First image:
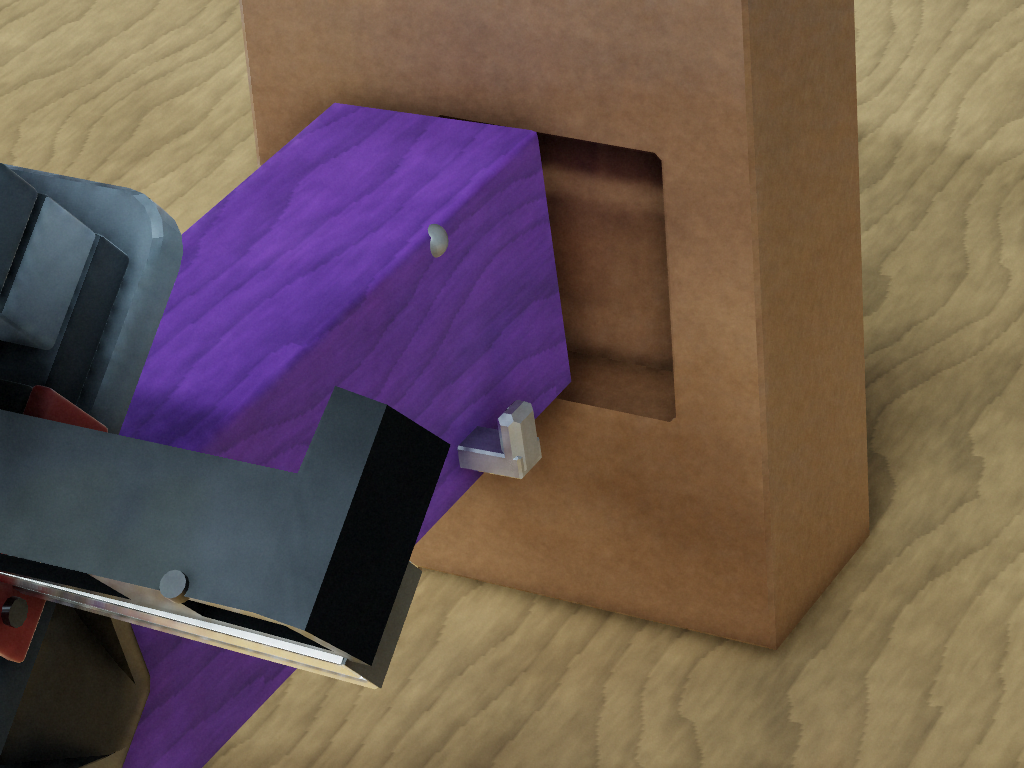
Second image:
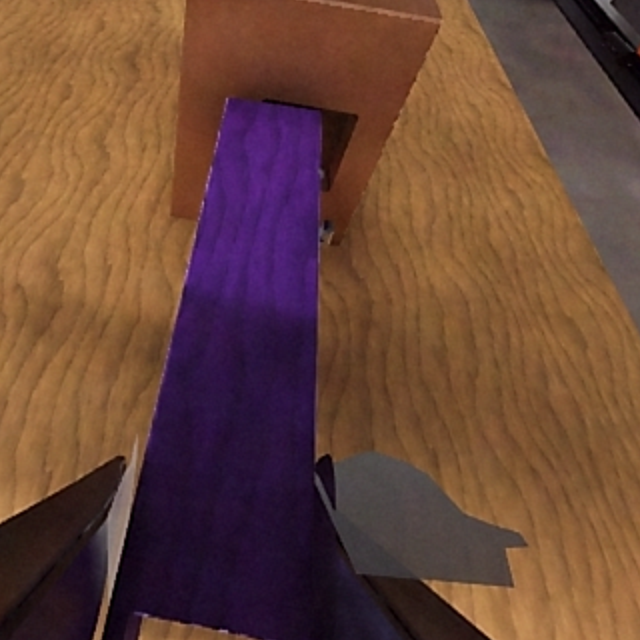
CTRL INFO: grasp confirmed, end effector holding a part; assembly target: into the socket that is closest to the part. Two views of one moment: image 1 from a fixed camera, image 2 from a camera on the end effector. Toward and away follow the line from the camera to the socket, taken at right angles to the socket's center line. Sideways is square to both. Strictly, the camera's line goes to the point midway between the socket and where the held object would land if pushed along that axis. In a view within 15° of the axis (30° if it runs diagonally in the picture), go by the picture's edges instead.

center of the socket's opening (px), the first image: (555,269)
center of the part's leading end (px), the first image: (454,241)
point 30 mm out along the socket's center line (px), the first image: (431,389)
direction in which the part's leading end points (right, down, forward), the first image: [0.48, -0.49, 0.72]
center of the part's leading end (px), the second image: (267,143)
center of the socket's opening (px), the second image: (298,148)
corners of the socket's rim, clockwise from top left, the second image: (263,98), (359,114), (329,192), (246,177)
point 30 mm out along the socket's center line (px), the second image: (296,220)
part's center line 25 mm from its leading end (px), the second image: (259,204)
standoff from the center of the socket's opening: 4.5 mm
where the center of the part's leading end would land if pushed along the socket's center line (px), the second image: (268,134)
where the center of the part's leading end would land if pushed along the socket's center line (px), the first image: (472,225)
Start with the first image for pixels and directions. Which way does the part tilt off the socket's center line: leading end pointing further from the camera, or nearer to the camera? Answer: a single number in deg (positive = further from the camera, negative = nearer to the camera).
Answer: -2
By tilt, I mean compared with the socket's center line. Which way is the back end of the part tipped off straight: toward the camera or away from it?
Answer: The back end is tipped away from the camera.
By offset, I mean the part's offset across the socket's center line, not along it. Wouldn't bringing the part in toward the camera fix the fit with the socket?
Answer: Yes
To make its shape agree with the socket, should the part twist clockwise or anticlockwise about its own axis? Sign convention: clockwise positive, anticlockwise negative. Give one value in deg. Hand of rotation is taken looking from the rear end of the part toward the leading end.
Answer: 3
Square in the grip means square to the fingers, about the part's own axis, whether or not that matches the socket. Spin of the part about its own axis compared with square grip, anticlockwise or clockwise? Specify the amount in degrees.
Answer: 3 degrees anticlockwise
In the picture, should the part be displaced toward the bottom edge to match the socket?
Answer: Yes
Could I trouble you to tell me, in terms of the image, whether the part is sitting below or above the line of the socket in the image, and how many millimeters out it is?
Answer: Above, 10.5 mm
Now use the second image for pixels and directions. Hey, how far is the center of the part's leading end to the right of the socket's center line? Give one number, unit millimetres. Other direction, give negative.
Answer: -10.1
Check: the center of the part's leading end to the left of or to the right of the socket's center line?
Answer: left
